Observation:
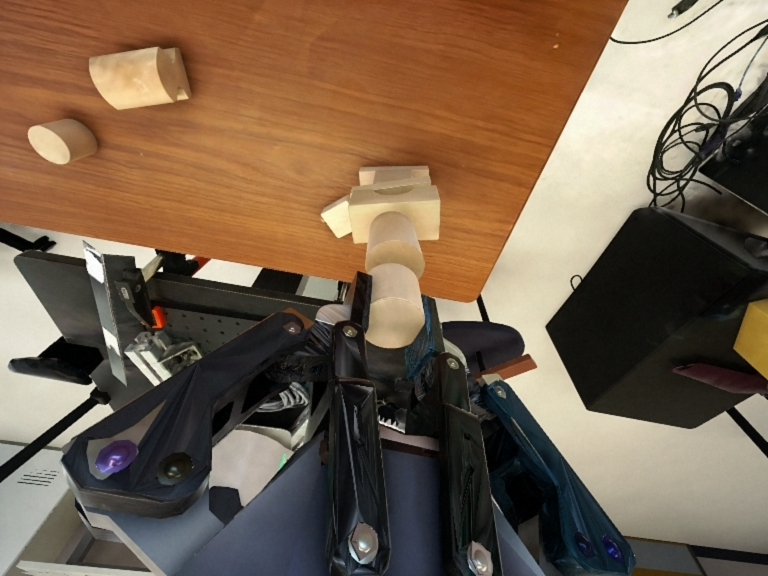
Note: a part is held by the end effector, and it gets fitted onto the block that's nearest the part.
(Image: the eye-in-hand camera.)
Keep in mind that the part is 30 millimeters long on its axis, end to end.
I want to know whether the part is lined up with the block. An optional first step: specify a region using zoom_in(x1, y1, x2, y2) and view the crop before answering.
zoom_in(340, 210, 490, 360)
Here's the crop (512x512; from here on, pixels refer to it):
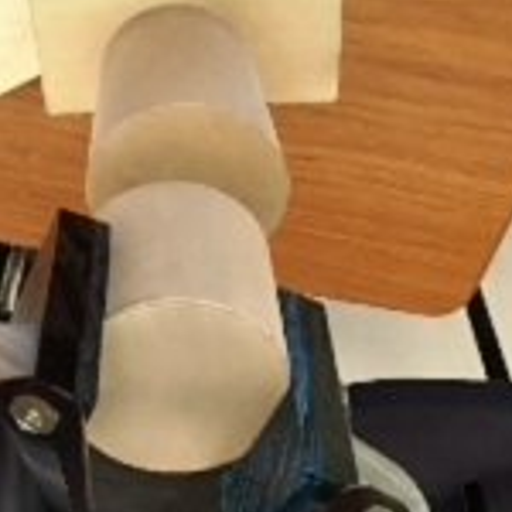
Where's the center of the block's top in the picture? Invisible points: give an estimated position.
(186, 194)
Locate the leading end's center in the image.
(172, 263)
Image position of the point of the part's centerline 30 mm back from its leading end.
(176, 393)
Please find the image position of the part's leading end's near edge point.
(173, 178)
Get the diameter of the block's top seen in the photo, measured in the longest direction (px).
204 px
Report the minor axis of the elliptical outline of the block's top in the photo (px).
169 px
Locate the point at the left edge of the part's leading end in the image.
(75, 262)
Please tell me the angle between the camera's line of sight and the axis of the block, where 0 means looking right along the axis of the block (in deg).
34°
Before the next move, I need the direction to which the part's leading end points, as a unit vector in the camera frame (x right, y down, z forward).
[0.00, -0.55, 0.84]
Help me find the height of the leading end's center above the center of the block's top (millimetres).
9.7 mm
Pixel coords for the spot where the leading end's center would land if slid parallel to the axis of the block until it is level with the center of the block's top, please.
(173, 225)
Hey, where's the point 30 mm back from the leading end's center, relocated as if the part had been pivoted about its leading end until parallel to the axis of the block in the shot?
(167, 408)
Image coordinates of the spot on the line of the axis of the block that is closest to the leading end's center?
(185, 232)
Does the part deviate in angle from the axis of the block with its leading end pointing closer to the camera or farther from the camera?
farther
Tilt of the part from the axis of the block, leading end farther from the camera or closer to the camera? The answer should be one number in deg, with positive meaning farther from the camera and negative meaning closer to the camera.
5
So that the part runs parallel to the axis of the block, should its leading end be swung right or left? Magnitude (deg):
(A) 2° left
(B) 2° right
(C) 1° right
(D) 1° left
B
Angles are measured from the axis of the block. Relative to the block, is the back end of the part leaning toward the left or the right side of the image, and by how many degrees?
Toward the right side, 2 degrees
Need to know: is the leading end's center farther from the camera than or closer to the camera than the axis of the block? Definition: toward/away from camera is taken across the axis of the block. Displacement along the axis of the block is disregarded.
farther
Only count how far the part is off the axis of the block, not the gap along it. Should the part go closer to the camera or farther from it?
Closer
